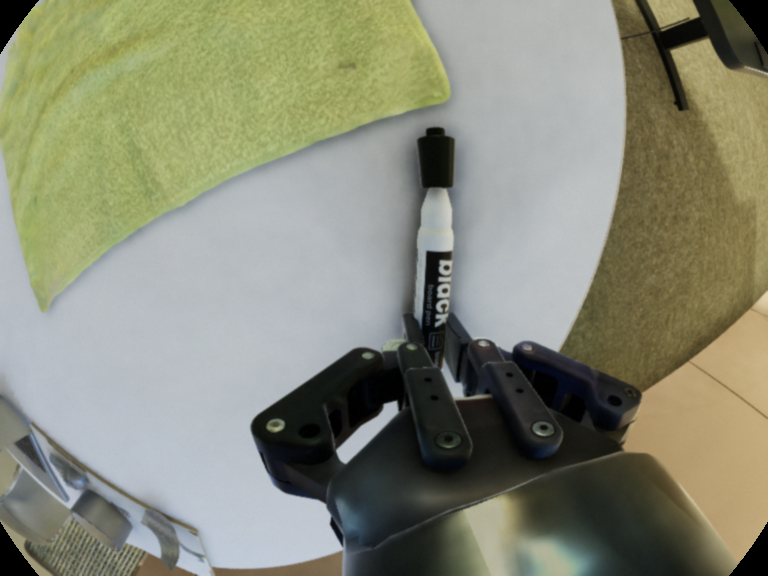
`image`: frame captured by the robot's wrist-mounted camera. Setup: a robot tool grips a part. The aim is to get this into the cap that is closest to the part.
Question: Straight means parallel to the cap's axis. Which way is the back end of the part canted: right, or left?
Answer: It's canted left.
